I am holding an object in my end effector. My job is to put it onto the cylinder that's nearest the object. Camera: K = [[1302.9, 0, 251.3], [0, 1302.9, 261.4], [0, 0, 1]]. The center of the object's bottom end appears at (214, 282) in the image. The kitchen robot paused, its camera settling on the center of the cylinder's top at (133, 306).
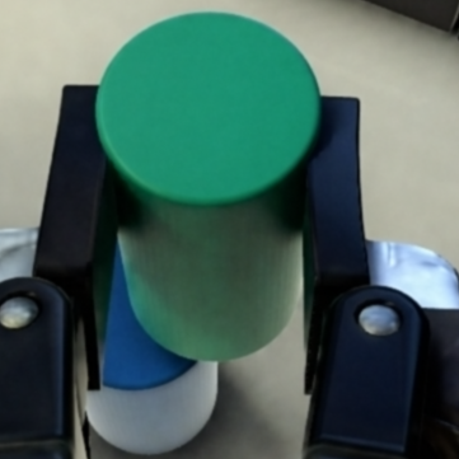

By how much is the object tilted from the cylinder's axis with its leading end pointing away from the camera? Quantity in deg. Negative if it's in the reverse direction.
-5
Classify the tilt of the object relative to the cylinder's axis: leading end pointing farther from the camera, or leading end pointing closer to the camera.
closer
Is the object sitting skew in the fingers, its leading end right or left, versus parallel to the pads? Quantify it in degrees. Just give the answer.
right, 1 deg
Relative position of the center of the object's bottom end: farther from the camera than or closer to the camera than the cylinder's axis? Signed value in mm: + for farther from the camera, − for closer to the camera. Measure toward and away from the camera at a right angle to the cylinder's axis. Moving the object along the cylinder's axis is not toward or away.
1
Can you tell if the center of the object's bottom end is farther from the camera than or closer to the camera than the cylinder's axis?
farther
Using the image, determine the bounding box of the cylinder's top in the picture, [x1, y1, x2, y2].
[49, 227, 218, 389]
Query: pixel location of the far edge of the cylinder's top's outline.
(125, 227)
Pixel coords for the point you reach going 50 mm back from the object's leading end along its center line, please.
(209, 137)
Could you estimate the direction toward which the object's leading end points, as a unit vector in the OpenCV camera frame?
[-0.01, 0.41, 0.91]
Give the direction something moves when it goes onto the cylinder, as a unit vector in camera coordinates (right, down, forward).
[-0.02, 0.33, 0.94]
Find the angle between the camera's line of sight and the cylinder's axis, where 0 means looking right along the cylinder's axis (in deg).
18 deg
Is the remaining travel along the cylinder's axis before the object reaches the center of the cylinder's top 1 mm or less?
no
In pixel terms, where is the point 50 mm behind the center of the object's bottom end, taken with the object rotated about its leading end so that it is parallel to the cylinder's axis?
(213, 166)
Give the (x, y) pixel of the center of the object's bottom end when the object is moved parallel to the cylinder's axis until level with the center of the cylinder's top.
(214, 293)
